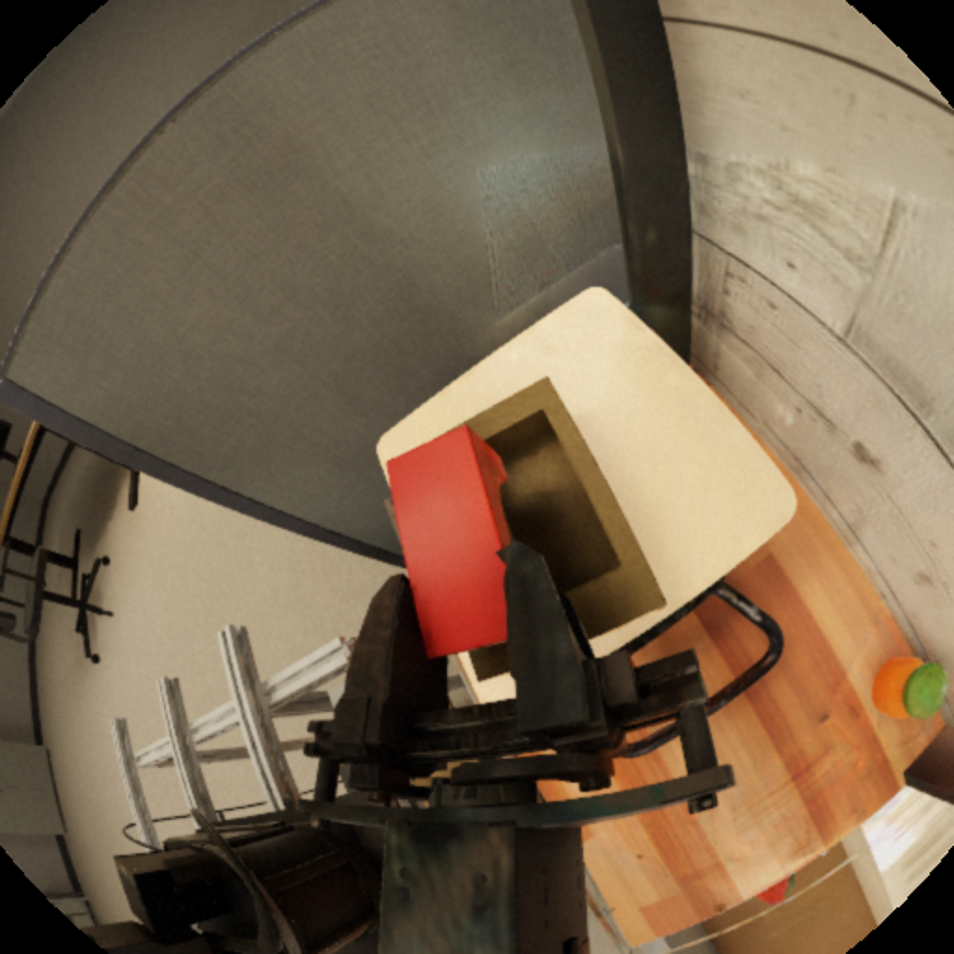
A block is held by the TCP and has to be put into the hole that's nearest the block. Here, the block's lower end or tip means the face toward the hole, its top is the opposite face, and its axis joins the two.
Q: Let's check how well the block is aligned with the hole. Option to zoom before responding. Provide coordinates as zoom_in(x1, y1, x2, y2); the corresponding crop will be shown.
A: zoom_in(300, 310, 760, 770)
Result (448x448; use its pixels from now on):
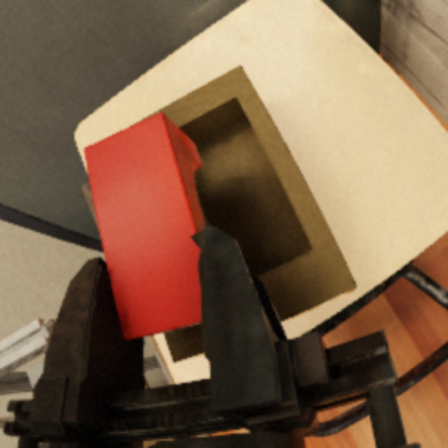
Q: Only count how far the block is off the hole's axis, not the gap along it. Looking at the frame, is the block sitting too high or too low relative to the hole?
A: Too low
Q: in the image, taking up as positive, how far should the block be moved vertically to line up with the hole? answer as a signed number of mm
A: +16.7 mm
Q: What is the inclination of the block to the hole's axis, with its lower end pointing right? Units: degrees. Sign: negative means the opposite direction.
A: -1
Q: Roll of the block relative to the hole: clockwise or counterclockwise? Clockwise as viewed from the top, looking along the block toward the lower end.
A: clockwise
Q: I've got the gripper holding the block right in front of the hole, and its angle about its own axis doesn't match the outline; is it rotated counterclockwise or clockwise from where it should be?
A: It's rotated 6° clockwise from where it should be.
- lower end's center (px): (182, 236)
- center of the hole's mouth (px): (231, 187)
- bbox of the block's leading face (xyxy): [127, 143, 247, 331]
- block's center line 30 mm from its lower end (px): (143, 224)
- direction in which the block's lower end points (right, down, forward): [0.38, 0.28, 0.88]
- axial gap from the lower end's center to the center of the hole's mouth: 3.9 mm
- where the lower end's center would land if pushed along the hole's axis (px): (186, 238)
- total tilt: 5 deg
